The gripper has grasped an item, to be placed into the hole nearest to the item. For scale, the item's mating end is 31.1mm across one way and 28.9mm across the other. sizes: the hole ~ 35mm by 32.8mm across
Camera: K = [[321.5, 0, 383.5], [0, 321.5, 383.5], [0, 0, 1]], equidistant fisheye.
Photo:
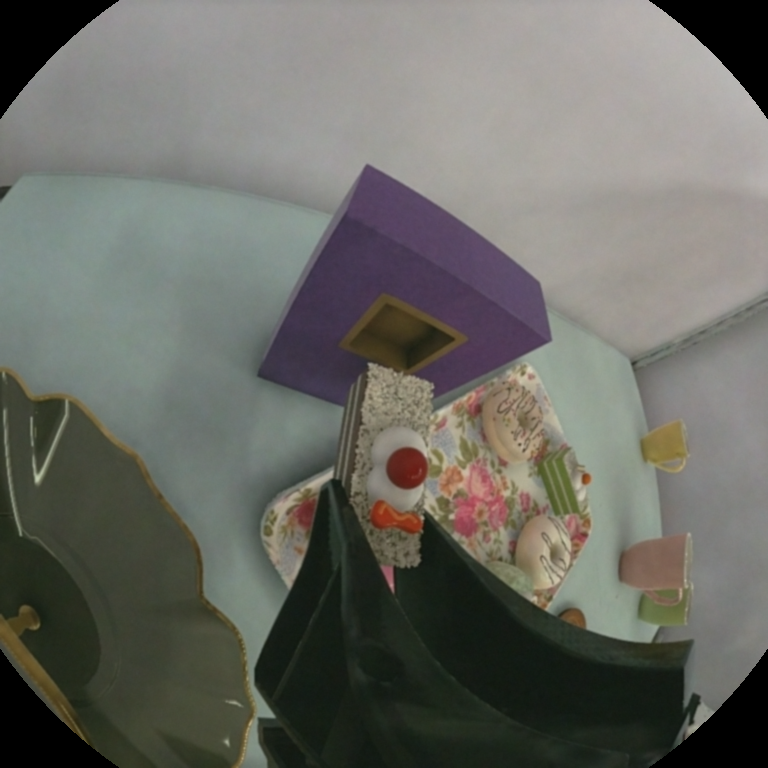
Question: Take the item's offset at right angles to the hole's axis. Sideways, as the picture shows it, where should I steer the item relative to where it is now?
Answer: Further right
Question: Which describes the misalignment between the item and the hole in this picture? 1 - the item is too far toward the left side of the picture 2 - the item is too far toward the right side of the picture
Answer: 1
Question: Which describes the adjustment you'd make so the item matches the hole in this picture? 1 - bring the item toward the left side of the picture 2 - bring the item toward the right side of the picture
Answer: 2
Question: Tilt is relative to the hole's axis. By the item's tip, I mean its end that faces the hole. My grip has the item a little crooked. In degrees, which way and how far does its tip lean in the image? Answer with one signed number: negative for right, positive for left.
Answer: 2°
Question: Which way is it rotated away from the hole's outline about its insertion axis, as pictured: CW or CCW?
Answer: CCW
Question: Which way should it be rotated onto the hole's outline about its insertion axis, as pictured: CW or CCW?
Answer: CW
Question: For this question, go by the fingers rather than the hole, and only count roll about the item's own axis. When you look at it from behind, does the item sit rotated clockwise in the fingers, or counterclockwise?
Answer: counterclockwise
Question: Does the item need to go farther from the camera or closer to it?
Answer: Closer to the camera, by 13.9 mm.
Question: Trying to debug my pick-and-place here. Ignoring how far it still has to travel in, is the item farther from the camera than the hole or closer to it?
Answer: Farther
